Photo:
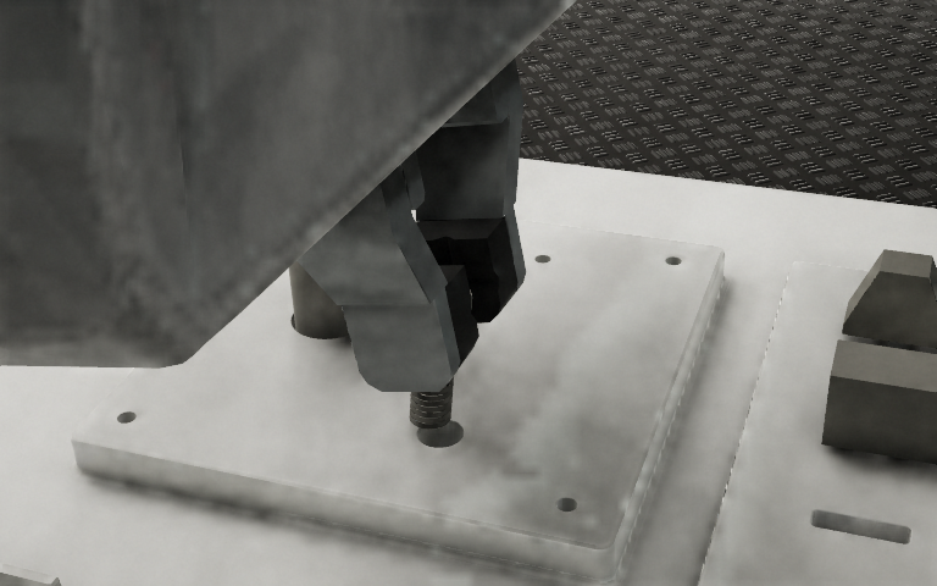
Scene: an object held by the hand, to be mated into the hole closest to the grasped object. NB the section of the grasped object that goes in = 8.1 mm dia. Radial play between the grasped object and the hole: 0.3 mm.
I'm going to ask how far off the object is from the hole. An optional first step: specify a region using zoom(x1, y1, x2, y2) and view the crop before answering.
zoom(370, 350, 500, 480)
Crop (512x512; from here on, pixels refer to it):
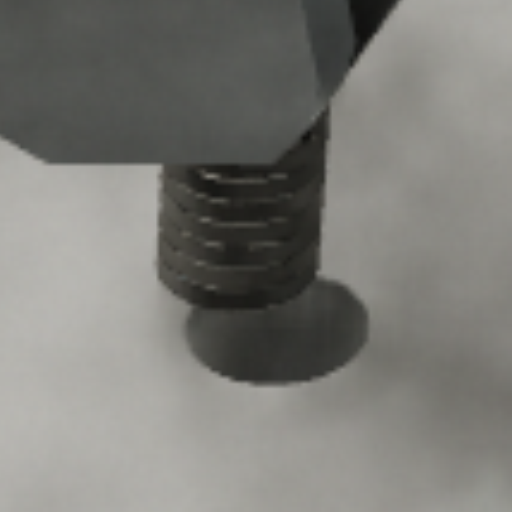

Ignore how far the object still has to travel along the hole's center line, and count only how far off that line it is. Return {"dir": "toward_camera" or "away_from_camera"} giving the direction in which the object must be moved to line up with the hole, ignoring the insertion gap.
{"dir": "toward_camera"}

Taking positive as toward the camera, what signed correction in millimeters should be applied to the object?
+3.0 mm

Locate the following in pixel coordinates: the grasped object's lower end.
[237, 268]

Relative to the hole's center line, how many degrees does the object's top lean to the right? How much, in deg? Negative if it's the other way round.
5.8

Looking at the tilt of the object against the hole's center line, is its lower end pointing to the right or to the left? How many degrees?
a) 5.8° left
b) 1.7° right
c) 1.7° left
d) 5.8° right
a

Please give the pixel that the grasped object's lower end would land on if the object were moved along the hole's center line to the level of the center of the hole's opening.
[238, 291]

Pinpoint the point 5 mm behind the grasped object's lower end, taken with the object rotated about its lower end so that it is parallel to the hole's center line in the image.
[232, 185]

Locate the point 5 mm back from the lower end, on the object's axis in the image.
[242, 184]

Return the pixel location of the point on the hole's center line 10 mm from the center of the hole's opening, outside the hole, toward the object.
[268, 159]

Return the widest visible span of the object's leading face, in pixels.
164 px

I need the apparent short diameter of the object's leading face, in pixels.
96 px

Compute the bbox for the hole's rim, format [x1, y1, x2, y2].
[187, 271, 367, 382]

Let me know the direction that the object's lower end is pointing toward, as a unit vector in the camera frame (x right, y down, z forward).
[-0.06, 0.86, 0.50]

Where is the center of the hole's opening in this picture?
[277, 326]
